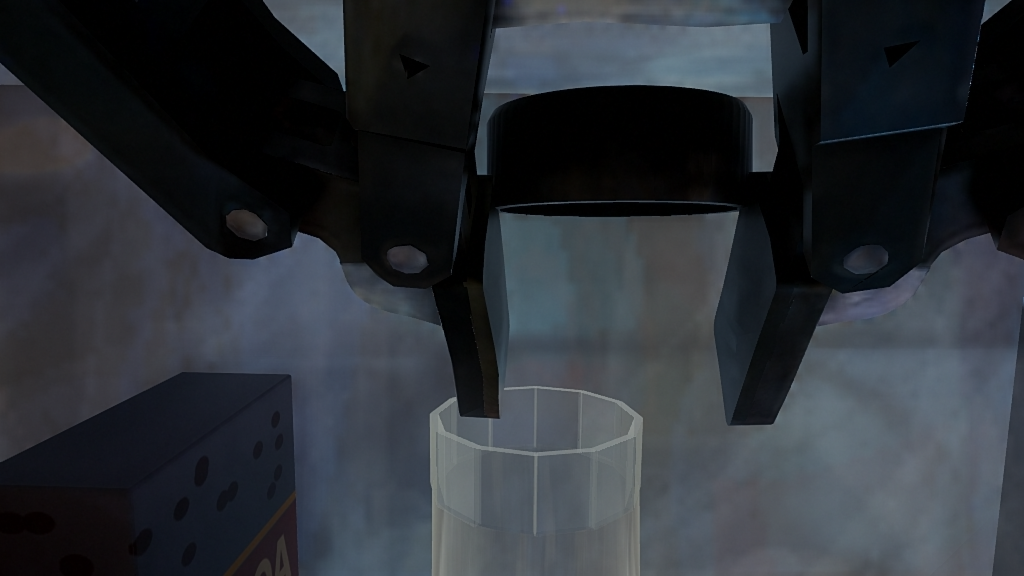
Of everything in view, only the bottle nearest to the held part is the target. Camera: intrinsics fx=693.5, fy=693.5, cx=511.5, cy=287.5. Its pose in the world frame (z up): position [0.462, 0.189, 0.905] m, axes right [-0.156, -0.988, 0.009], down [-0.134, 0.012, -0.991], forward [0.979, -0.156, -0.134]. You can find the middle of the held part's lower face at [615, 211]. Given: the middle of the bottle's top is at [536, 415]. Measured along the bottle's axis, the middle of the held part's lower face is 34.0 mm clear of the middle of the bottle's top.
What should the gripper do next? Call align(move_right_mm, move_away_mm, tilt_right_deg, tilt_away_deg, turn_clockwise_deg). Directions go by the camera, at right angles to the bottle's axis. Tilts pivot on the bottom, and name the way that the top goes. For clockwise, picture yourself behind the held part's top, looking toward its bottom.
align(-12.2, 0.5, 1, -5, 0)
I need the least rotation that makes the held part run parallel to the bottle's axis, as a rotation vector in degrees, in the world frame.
[-1, -5, 0]
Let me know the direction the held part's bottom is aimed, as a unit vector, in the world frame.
[-0.09, 0.01, -1.00]
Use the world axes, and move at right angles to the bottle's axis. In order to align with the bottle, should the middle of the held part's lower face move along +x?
Yes
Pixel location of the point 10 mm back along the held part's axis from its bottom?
[616, 147]
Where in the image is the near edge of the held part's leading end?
[624, 200]
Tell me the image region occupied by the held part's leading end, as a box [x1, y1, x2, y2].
[487, 200, 750, 218]
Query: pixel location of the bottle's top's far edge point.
[541, 386]
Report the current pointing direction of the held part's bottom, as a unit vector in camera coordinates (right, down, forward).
[-0.01, 1.00, 0.04]
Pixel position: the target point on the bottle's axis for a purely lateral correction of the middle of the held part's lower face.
[539, 210]
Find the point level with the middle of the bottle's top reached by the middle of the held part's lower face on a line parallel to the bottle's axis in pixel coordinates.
[609, 419]
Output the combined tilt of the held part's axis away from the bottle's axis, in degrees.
5.2
